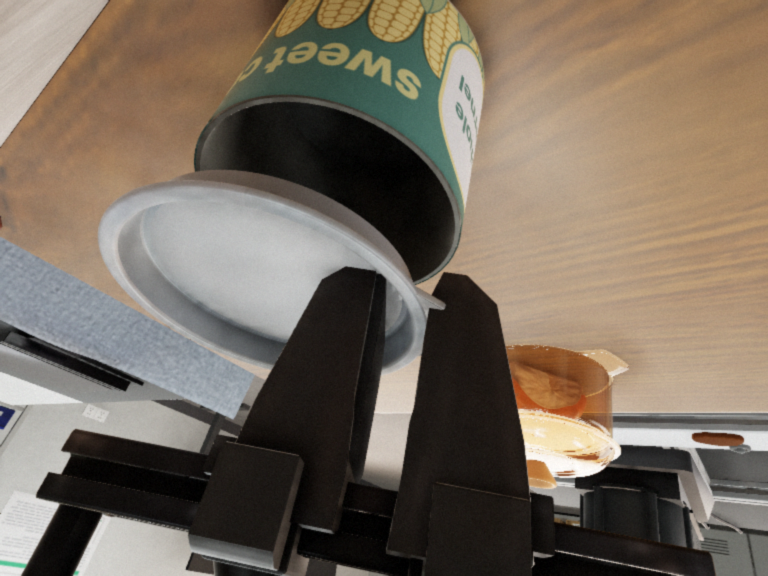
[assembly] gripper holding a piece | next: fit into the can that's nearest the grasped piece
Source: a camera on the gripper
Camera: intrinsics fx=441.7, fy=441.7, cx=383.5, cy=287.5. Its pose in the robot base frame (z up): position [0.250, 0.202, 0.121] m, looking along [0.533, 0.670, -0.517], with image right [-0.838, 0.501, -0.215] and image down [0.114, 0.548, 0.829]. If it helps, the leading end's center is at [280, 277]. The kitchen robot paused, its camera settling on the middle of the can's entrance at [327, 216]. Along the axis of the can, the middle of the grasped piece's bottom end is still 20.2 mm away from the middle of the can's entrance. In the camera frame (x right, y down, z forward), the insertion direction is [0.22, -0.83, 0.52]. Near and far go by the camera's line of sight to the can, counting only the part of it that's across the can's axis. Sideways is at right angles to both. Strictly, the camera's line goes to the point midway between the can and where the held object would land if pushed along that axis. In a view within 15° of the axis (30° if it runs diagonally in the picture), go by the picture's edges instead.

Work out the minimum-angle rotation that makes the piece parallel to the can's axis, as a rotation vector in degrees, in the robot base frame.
[-1, 3, 0]
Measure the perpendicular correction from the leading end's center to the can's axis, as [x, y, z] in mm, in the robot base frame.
[-3.0, 3.6, 0.0]
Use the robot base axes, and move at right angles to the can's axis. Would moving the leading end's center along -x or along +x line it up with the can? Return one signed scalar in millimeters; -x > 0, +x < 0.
3.0
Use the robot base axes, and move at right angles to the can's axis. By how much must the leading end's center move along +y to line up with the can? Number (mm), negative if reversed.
3.6
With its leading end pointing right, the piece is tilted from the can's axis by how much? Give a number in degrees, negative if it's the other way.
-0.6
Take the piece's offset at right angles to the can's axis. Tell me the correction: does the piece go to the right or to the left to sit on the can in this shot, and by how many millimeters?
To the right, 4.7 millimeters
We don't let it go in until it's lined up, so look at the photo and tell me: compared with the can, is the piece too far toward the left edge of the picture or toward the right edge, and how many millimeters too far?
Toward the left edge, 4.7 mm
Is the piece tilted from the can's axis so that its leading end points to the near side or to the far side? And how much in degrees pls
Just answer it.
3.0° to the far side
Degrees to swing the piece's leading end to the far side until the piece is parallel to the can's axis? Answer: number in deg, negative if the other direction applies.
-3.0
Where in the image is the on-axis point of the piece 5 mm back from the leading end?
[273, 296]
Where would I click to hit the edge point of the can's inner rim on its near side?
[368, 120]
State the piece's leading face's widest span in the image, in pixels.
288
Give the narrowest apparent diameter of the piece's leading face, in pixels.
151
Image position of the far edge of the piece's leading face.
[262, 331]
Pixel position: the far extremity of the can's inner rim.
[302, 274]
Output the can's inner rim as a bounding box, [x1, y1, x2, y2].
[201, 102, 454, 287]
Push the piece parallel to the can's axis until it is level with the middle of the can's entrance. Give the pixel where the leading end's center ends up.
[309, 209]
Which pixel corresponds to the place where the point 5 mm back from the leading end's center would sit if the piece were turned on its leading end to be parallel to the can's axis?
[273, 296]
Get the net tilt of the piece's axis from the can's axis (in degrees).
3.1
